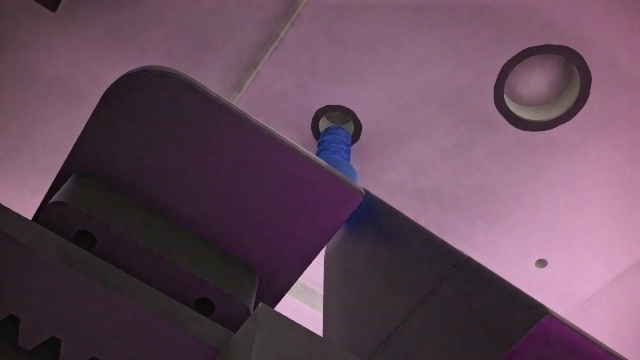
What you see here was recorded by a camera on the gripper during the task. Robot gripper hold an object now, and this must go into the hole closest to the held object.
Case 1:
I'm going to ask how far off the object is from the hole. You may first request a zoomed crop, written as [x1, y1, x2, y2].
[270, 80, 370, 180]
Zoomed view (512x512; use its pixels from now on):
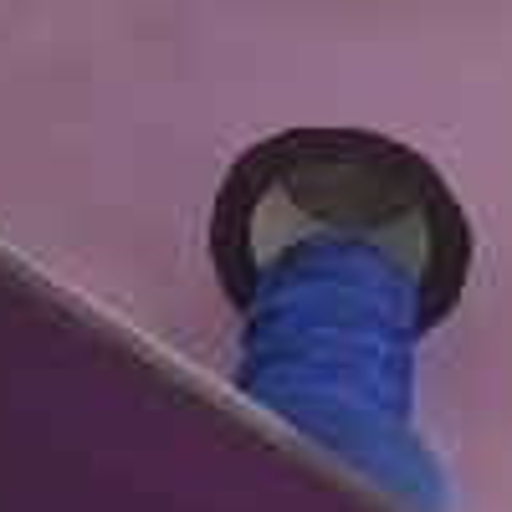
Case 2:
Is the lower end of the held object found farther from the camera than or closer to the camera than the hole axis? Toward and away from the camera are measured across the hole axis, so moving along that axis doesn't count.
Farther
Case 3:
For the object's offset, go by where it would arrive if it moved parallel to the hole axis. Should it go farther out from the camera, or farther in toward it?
Farther in toward the camera, 3.0 mm.
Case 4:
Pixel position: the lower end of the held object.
x=332, y=309
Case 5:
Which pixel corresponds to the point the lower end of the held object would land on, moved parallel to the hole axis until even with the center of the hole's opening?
x=334, y=299
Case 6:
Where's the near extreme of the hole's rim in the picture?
x=353, y=164
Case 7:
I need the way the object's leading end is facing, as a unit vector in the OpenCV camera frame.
[0.07, -0.51, 0.86]
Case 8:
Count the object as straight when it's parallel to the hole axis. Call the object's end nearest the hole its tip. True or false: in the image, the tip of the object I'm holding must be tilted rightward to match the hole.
True
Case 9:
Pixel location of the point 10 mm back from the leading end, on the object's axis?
x=322, y=408
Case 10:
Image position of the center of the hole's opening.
x=339, y=244
